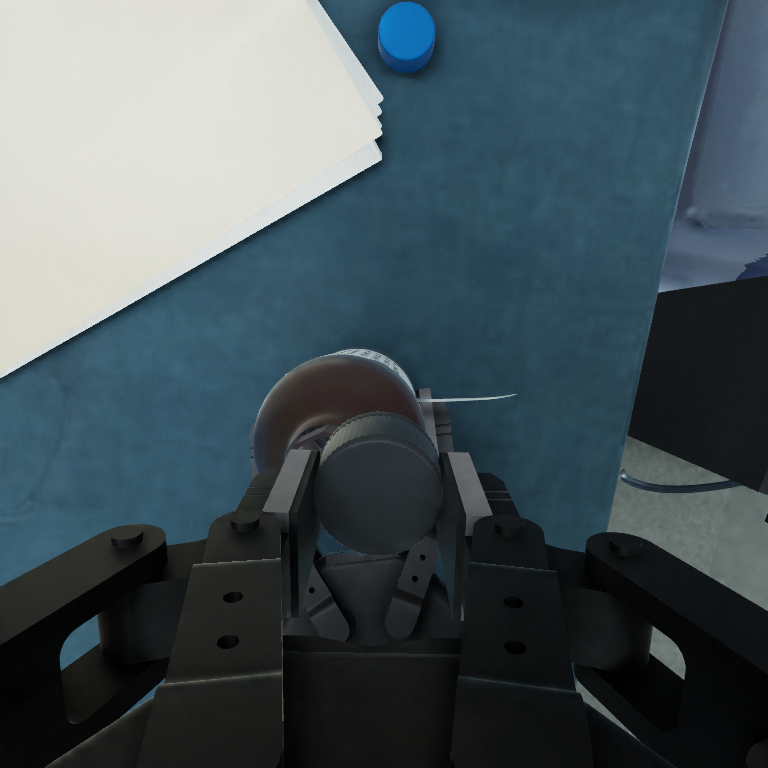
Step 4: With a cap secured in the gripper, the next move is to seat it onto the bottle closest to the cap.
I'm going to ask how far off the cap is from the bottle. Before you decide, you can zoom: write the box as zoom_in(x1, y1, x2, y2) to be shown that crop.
zoom_in(200, 320, 570, 690)
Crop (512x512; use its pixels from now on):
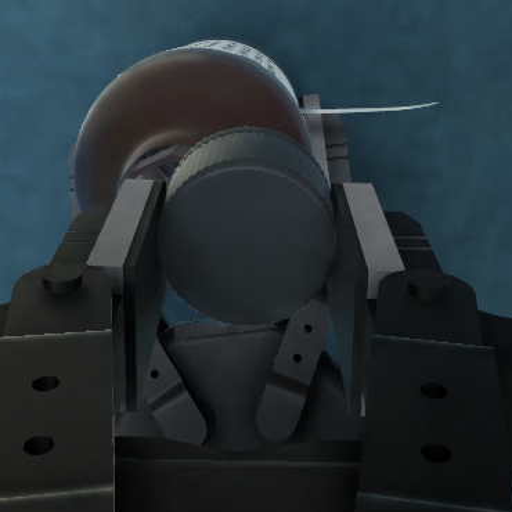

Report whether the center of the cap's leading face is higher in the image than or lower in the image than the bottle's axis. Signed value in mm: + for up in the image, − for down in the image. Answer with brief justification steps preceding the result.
Leading end at (249,204), bottle at (174,210)
Gap along the axis ≈ 28.0 mm
Pushed straight on, it lands at (251,177)
Its miss has a component of 33.2 px up in the image
Scale that way ≈ 4.63 px/mm
Offset = 33.2 / 4.63 = 7.2 mm
Final answer: +7.2

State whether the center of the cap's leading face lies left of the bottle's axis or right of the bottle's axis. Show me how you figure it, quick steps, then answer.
Leading end at (249,204), bottle at (174,210)
Gap along the axis ≈ 28.0 mm
Pushed straight on, it lands at (251,177)
Its miss has a component of 76.7 px right
Scale that way ≈ 4.69 px/mm
Offset = 76.7 / 4.69 = 16.4 mm
Final answer: right

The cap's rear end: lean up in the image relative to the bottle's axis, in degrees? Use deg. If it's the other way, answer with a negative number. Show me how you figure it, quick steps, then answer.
Leading end at (249,204)
10 mm back along its center line: (247,225)
If it were straight, that would be at (248,216)
The difference has a component of 9.4 px down in the image
At about 5.78 px/mm, that's 9.4 / 5.78 = 1.6 mm
Its rear end leans asin(1.6 / 10) = 9° that way, so its leading end points up in the image
Final answer: -9

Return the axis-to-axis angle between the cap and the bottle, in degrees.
9
